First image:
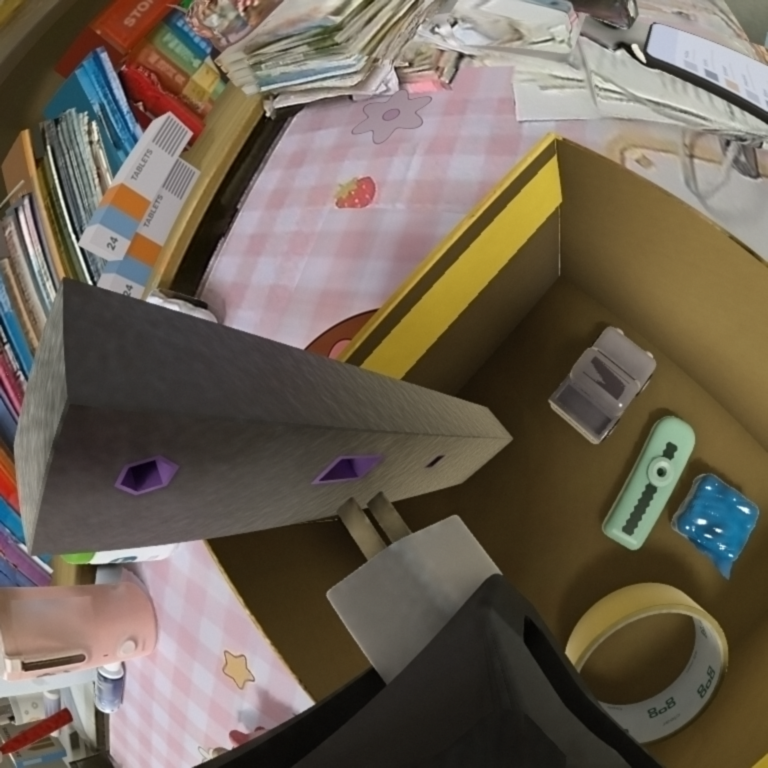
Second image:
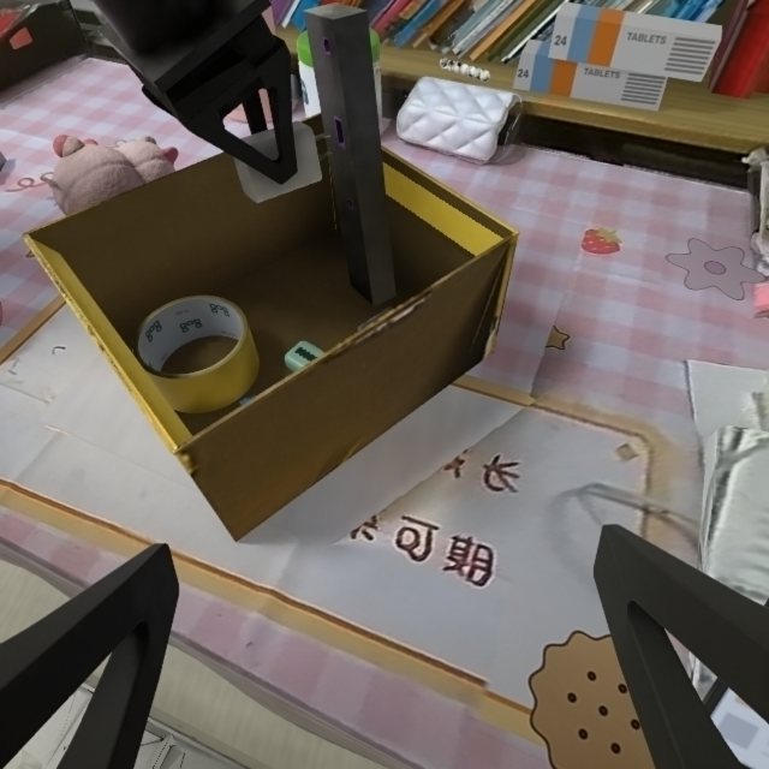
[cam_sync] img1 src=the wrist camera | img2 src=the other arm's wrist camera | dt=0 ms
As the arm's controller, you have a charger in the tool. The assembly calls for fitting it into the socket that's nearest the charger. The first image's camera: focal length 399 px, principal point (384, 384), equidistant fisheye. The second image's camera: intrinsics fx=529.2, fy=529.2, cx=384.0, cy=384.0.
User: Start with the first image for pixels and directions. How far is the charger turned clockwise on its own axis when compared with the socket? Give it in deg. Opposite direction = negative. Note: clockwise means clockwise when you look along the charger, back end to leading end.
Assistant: -3
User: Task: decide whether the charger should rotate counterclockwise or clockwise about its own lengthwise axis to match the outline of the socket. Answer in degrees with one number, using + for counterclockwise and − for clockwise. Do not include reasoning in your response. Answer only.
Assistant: -3
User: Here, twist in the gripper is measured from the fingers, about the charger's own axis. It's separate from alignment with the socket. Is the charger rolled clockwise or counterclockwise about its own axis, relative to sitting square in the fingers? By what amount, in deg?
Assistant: 6 degrees counterclockwise
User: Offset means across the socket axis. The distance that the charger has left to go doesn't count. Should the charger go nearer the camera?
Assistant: Yes
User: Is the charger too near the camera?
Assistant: No
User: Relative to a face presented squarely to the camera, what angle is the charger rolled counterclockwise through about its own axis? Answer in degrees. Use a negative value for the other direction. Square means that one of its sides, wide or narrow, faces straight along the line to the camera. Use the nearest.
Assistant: 34
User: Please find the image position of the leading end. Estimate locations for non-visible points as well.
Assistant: (359, 500)
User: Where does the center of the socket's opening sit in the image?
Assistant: (350, 468)
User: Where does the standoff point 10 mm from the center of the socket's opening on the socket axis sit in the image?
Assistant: (374, 504)
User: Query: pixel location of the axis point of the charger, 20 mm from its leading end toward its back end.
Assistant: (404, 566)
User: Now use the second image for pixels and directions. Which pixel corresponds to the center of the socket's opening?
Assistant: (340, 133)
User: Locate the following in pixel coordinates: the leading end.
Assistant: (330, 143)
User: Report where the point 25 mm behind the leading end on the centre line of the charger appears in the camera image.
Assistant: (297, 154)
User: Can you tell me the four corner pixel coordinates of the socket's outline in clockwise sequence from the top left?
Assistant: (335, 118), (341, 122), (344, 147), (339, 143)
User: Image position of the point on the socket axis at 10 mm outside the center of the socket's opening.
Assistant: (326, 137)
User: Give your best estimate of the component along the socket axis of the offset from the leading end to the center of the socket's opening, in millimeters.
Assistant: 5
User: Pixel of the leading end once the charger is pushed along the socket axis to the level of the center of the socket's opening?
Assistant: (336, 141)
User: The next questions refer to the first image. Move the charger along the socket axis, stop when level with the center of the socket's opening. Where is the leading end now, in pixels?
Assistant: (349, 484)
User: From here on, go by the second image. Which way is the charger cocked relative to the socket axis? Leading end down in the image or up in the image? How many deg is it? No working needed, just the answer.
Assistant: 0 degrees
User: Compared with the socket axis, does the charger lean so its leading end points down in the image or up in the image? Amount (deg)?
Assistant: 0 degrees
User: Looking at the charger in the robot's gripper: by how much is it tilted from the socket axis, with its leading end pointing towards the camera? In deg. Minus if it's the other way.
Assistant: -1
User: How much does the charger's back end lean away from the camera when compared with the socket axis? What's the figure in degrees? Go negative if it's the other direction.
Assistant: -1
